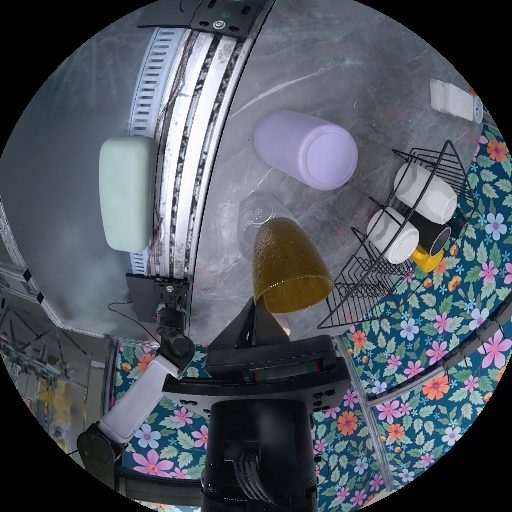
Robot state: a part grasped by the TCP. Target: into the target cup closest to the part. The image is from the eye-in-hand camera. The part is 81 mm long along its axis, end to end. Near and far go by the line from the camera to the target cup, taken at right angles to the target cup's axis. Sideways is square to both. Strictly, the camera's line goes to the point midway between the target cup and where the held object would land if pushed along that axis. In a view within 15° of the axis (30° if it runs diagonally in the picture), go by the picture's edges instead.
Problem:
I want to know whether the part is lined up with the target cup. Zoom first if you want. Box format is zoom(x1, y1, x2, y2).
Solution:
zoom(140, 140, 360, 360)
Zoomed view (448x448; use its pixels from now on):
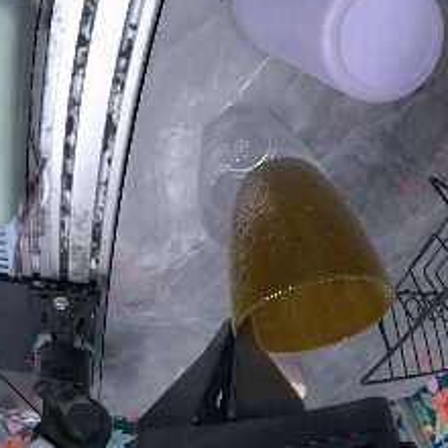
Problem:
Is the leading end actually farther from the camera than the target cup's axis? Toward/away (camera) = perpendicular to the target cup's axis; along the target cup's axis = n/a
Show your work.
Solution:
Leading end at [280, 189], target cup at [267, 209]
Gap along the axis ≈ 10.6 mm
Pushed straight in, it lands at [275, 179]
Its miss has a component of 24.4 px closer to the camera
Scale that way ≈ 1.32 px/mm
Offset = 24.4 / 1.32 = 18.5 mm
Answer: no
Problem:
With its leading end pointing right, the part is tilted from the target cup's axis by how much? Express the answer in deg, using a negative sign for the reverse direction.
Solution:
6
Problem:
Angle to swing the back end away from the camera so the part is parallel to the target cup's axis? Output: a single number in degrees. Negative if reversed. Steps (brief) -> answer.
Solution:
Leading end at [280, 189]
50 mm back along its center line: [301, 263]
If it were straight, that would be at [309, 250]
The difference has a component of 9.9 px farther from the camera
At about 1.4 px/mm, that's 9.9 / 1.4 = 7.1 mm
Its back end leans asin(7.1 / 50) = 8° that way, so its leading end points closer to the camera
Answer: -8
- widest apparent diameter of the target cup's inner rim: 127 px
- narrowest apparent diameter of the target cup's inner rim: 98 px
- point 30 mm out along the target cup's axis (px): [280, 241]
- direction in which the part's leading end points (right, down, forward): [-0.13, -0.78, 0.61]
